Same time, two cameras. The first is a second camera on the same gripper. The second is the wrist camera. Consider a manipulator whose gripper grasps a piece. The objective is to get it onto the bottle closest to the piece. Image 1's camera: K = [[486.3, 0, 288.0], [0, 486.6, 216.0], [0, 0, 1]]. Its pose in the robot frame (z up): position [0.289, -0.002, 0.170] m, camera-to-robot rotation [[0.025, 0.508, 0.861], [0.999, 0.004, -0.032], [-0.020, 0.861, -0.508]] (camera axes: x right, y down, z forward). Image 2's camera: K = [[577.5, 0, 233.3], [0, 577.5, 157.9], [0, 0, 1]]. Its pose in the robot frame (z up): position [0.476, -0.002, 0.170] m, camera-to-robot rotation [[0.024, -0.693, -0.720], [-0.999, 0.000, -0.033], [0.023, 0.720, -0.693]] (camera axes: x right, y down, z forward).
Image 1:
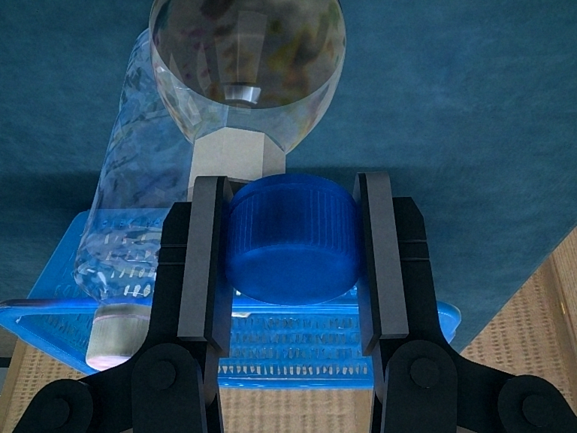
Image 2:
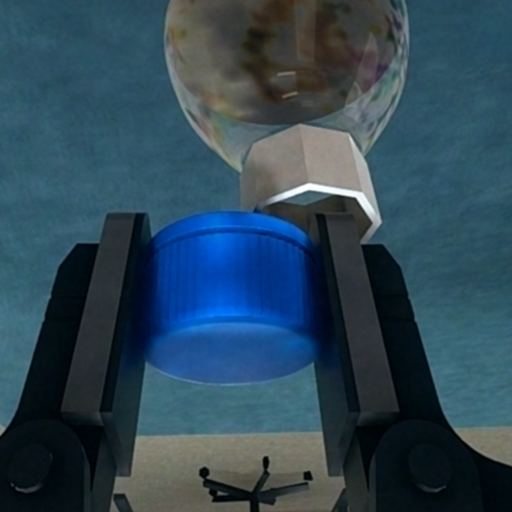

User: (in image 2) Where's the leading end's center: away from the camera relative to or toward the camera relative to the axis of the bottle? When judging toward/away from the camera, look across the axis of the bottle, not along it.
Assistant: Away
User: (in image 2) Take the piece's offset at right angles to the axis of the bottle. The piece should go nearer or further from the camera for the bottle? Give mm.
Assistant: Nearer, 1.3 mm.
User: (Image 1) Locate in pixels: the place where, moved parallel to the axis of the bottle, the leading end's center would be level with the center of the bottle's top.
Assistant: [293, 198]
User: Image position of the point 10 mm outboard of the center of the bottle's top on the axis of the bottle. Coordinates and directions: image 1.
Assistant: [231, 240]
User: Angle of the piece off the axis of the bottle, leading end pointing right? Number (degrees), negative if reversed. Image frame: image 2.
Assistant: 1
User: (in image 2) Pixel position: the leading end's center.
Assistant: [230, 258]
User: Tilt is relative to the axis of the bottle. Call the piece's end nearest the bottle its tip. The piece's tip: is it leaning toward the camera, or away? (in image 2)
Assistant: toward
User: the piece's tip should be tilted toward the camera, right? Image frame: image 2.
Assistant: no
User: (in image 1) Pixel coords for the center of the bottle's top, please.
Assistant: [234, 205]
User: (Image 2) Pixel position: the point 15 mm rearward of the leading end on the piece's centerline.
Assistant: [231, 339]
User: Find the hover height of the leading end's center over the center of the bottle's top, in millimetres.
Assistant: 4.2 mm
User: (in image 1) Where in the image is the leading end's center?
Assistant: [293, 213]
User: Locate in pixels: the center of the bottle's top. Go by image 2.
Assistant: [310, 229]
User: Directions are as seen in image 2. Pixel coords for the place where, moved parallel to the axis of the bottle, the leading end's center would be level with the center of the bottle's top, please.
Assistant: [229, 239]
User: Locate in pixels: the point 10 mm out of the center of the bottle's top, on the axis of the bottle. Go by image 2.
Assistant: [317, 276]
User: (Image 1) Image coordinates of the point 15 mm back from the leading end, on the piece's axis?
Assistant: [292, 268]
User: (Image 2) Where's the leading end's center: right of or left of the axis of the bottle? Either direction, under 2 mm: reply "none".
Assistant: Left
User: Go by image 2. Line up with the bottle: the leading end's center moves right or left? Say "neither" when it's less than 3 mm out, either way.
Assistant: Right
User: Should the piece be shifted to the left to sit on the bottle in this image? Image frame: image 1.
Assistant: Yes
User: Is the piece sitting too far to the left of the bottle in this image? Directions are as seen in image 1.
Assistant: No
